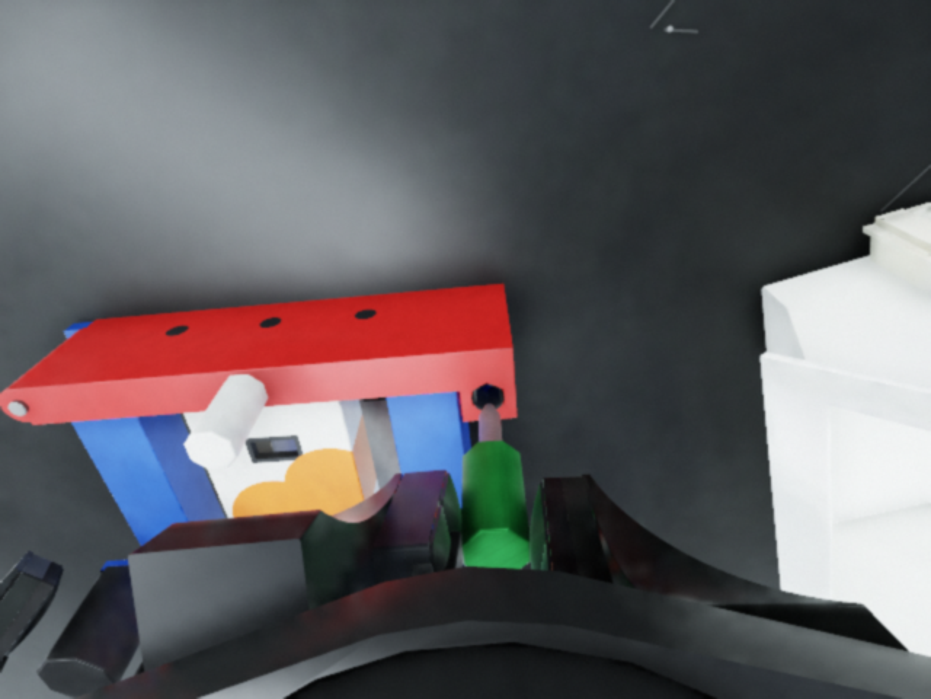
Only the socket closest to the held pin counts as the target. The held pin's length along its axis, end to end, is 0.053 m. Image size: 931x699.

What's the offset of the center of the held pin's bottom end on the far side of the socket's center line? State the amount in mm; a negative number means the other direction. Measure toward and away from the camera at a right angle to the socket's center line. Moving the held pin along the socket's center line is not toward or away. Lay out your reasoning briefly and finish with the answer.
Leading end at (489, 407), socket at (487, 398)
Gap along the axis ≈ 2.0 mm
Pushed straight in, it lands at (488, 403)
Its miss has a component of 4.7 px further from the camera
Scale that way ≈ 2.83 px/mm
Offset = 4.7 / 2.83 = 1.7 mm
So: 1.7
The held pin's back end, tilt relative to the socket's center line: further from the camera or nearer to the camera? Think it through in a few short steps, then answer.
If it were straight, the held pin would be seen about 37° from end-on
It's seen about 34° from end-on
Its back end leans 37 - 34 = 3° nearer to the camera, so its leading end points further from the camera
So: nearer
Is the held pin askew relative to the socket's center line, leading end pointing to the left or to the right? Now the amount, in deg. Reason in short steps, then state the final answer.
Leading end at (489, 407)
50 mm back along its center line: (495, 543)
If it were straight, that would be at (497, 551)
The difference has a component of 1.3 px to the left
At about 4.84 px/mm, that's 1.3 / 4.84 = 0.3 mm
Its back end leans asin(0.3 / 50) = 0° that way
So: 0°
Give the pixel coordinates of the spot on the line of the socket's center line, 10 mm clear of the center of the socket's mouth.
(489, 420)
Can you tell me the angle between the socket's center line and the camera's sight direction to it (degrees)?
36°
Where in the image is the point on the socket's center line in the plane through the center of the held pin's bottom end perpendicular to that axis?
(488, 402)
